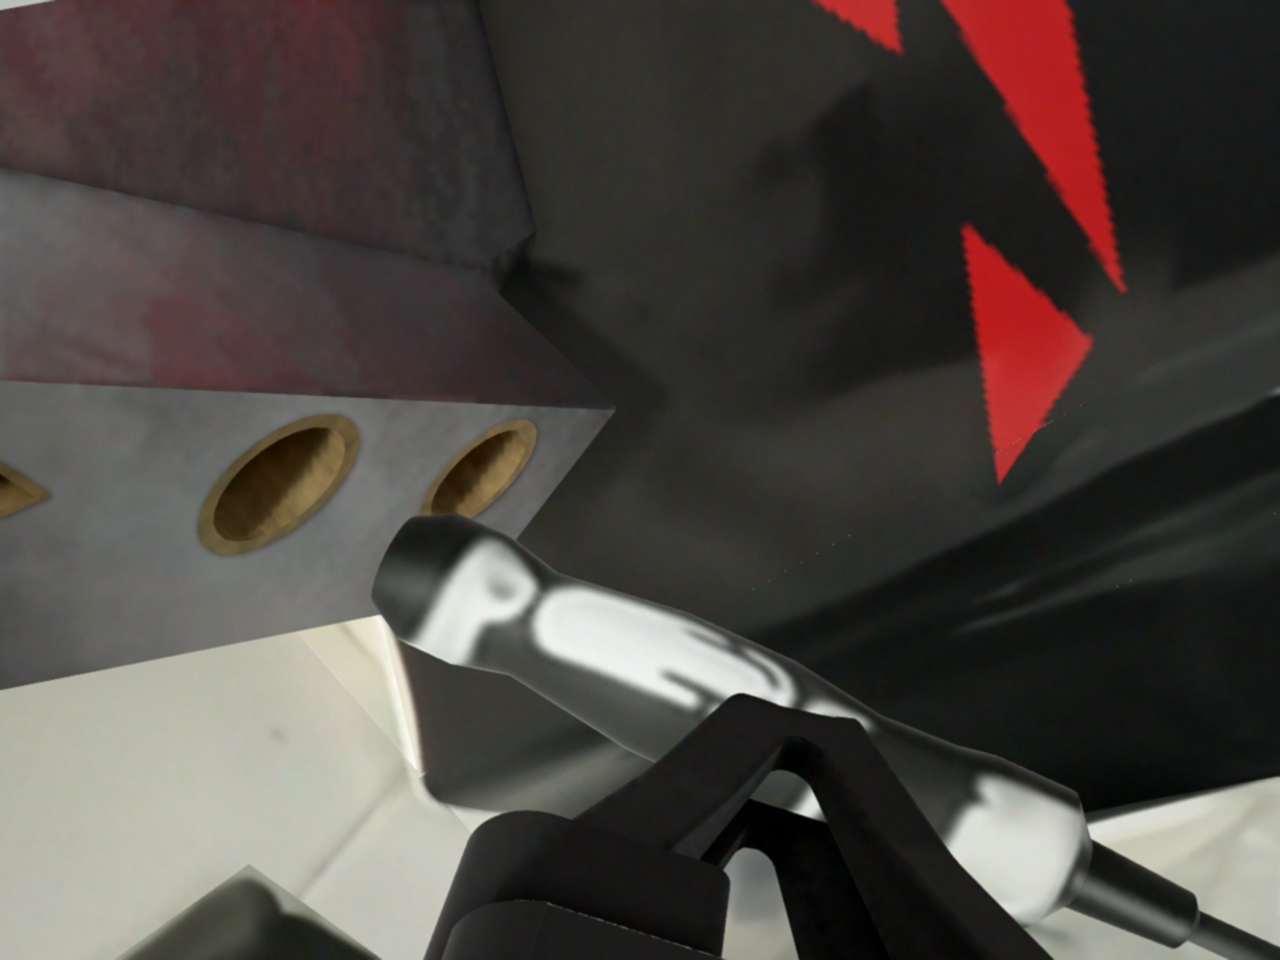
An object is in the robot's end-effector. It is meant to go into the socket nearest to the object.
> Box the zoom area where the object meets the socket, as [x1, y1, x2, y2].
[60, 210, 810, 960]
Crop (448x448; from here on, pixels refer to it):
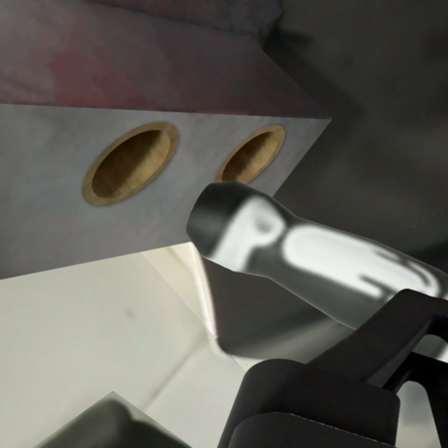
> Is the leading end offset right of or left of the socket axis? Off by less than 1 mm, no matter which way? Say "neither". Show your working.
Leading end at (200, 209), socket at (132, 164)
Gap along the axis ≈ 18.4 mm
Pushed straight in, it lands at (154, 158)
Its miss has a component of 20.6 px right
Scale that way ≈ 4.15 px/mm
Offset = 20.6 / 4.15 = 5.0 mm
Final answer: Right
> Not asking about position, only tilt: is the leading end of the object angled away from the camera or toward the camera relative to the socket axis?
Toward
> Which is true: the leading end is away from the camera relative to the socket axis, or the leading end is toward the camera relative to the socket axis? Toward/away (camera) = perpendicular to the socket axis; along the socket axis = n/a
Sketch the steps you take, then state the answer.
Leading end at (200, 209), socket at (132, 164)
Gap along the axis ≈ 18.4 mm
Pushed straight in, it lands at (154, 158)
Its miss has a component of 10.0 px away from the camera
Scale that way ≈ 1.94 px/mm
Offset = 10.0 / 1.94 = 5.2 mm
Final answer: Away
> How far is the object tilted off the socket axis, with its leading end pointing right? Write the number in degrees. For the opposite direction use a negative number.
-22
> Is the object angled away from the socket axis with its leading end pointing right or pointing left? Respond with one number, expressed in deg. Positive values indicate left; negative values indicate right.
+22
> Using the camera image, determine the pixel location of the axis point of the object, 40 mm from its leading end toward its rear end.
(350, 278)
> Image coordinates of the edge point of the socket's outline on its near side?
(115, 147)
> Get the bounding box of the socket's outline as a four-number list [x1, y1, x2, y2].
[91, 129, 170, 198]
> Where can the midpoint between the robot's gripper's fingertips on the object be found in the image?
(432, 308)
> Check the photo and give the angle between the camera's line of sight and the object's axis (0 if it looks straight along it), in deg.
76°
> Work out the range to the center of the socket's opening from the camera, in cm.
19.2 cm
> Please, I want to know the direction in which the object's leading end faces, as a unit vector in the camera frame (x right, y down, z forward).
[-0.91, -0.40, 0.11]
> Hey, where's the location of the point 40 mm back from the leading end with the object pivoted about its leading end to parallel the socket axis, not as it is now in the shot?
(309, 330)
